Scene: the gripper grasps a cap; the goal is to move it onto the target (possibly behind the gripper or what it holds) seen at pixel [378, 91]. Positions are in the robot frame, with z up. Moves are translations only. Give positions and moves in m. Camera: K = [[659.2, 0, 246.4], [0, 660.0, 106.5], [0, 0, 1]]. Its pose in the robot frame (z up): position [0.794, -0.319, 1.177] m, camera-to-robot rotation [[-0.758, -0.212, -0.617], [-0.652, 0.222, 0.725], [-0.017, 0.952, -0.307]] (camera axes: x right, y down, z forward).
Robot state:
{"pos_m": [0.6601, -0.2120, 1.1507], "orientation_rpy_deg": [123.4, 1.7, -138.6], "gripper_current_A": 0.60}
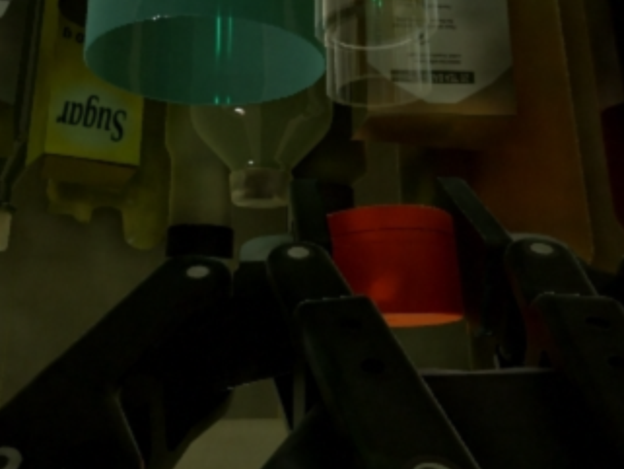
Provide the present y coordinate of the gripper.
-0.2120
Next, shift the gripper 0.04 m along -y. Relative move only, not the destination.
[0.0000, -0.0400, 0.0000]
